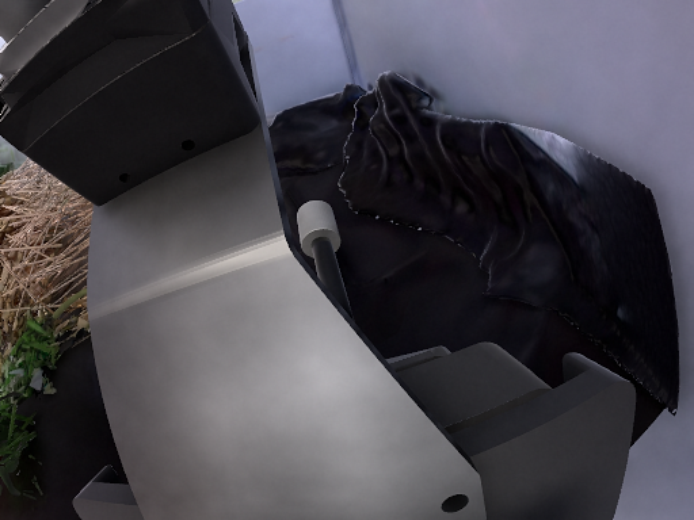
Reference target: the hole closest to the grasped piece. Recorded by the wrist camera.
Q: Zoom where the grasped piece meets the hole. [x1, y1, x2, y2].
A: [250, 190, 390, 330]
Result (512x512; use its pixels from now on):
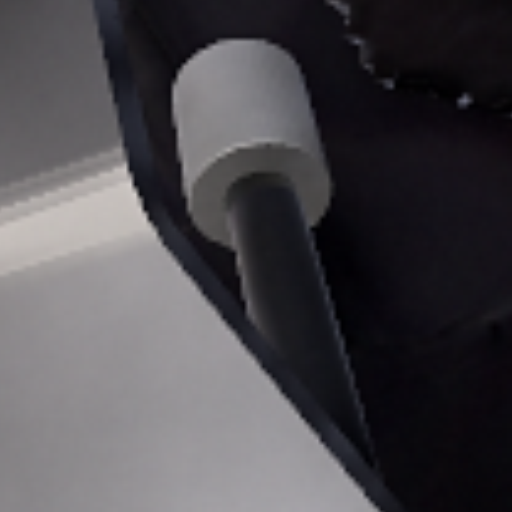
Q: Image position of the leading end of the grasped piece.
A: (265, 213)
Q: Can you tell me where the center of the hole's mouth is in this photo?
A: (260, 198)
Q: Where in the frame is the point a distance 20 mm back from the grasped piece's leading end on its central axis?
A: (287, 302)
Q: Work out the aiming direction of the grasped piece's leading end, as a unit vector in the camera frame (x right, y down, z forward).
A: [-0.22, -0.70, 0.68]
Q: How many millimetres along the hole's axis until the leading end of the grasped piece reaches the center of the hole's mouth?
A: 13.3 mm
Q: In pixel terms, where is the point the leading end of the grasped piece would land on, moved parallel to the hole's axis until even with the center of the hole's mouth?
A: (253, 159)
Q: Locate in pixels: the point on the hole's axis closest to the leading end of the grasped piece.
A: (272, 251)
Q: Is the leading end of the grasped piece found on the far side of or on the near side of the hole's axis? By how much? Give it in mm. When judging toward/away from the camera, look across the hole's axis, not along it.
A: 9.2 mm to the near side
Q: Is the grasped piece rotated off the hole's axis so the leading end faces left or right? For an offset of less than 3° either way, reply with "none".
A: none
